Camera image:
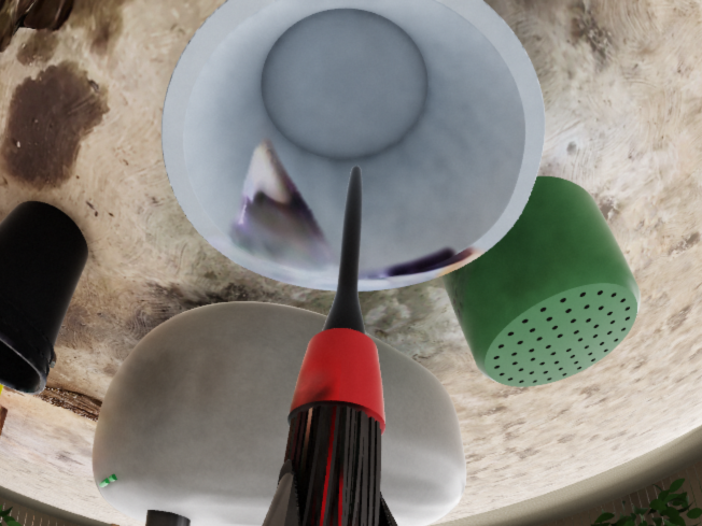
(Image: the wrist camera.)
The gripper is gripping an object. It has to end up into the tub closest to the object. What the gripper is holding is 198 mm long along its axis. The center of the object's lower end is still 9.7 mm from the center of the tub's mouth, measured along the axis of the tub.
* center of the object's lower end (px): (356, 167)
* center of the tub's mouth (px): (357, 160)
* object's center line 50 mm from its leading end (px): (353, 211)
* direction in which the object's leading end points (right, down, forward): [0.08, -0.70, 0.71]
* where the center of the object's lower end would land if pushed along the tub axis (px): (355, 159)
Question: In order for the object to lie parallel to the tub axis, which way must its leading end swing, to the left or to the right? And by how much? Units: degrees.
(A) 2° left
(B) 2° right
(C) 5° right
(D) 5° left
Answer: D
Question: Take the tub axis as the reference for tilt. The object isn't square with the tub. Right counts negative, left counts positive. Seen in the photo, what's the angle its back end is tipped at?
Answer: 5°
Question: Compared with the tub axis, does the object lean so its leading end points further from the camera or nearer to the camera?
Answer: further
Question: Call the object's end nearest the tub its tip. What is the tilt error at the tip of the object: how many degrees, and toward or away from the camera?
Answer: 6° away from the camera
